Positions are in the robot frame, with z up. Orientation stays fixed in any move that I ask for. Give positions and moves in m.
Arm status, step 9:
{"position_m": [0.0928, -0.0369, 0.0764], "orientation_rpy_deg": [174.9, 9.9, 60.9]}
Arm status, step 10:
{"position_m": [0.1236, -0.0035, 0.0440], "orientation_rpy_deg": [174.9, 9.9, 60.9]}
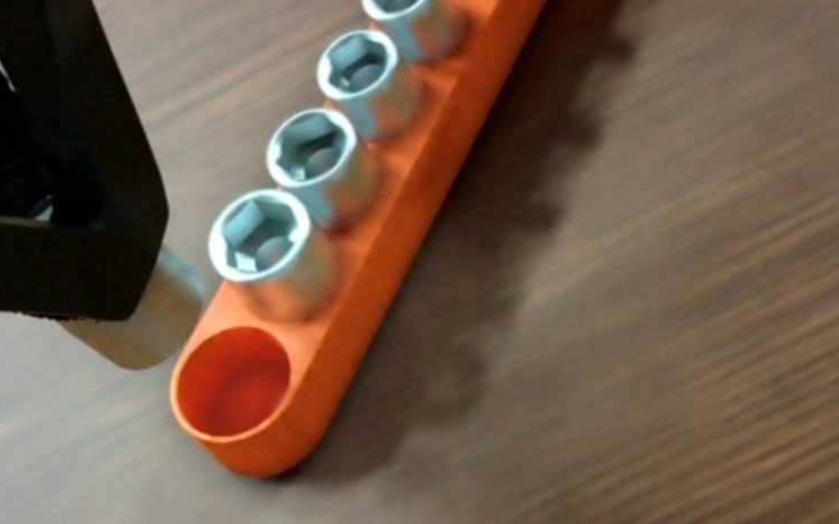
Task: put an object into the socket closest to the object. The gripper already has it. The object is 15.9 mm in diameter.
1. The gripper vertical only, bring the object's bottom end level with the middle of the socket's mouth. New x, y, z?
[0.1236, -0.0035, 0.0263]
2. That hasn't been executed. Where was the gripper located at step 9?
[0.0928, -0.0369, 0.0764]
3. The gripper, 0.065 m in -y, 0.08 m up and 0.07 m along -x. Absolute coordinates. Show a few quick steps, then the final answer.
Now at [0.1236, -0.0035, 0.0440]
Move by [-0.0700, -0.0650, 0.0800]
x: 0.1236 - 0.0700 = 0.0536
y: -0.0035 - 0.0650 = -0.0685
z: 0.0440 + 0.0800 = 0.1240
Final answer: [0.0536, -0.0685, 0.1240]
